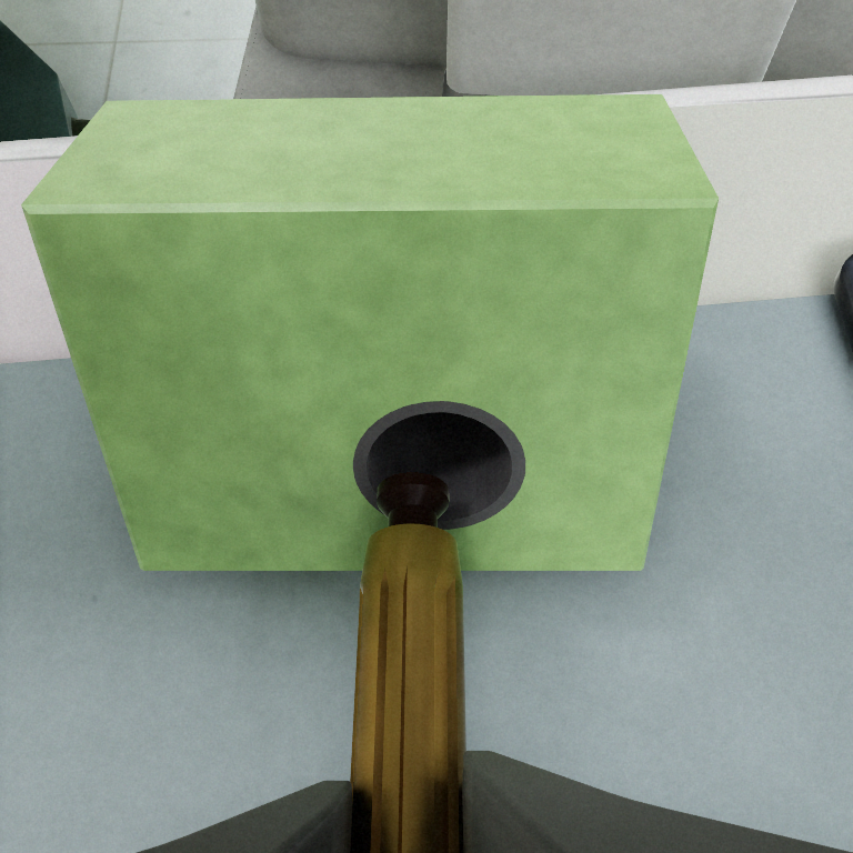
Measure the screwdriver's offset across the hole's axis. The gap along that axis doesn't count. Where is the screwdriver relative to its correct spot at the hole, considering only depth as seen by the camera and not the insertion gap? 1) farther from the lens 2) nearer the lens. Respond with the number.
1

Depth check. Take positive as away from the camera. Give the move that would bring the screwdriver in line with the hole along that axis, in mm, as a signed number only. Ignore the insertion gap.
-2

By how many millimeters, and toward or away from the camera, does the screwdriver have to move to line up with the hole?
2 mm toward the camera.

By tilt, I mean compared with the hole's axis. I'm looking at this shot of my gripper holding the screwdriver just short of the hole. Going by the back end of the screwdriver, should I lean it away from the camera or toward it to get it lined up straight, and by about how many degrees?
Toward the camera, 15°

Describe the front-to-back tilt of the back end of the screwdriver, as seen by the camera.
Leaning away from the camera

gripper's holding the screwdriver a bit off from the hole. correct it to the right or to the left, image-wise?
to the right

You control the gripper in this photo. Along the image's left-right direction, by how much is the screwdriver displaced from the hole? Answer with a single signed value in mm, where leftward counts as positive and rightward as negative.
+3 mm
